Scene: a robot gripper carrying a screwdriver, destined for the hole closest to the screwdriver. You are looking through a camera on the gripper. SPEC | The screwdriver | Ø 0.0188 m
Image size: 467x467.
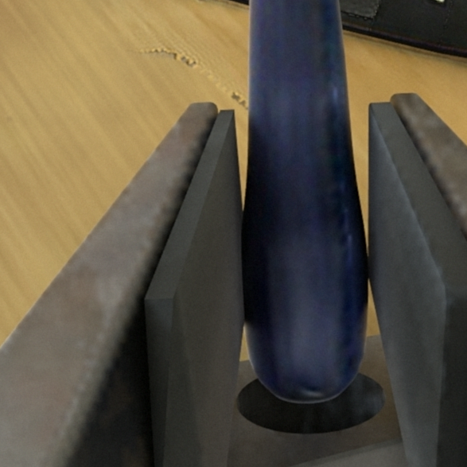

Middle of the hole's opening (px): [310, 396]
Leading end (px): [308, 394]
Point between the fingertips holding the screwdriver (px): [307, 196]
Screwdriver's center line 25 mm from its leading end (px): [299, 228]
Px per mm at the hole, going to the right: 6.6
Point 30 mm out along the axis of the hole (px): [302, 201]
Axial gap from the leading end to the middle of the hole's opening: 1 mm
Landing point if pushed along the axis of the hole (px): [309, 401]
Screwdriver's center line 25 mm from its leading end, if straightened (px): [302, 230]

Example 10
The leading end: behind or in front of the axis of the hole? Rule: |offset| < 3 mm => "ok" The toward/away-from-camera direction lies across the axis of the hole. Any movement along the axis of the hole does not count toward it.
ok

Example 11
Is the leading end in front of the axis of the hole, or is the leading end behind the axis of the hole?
In front

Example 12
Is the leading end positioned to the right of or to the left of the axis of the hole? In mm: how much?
0 mm

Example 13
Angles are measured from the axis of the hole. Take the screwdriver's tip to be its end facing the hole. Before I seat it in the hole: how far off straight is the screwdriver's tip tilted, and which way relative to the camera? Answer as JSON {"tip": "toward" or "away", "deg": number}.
{"tip": "toward", "deg": 4}
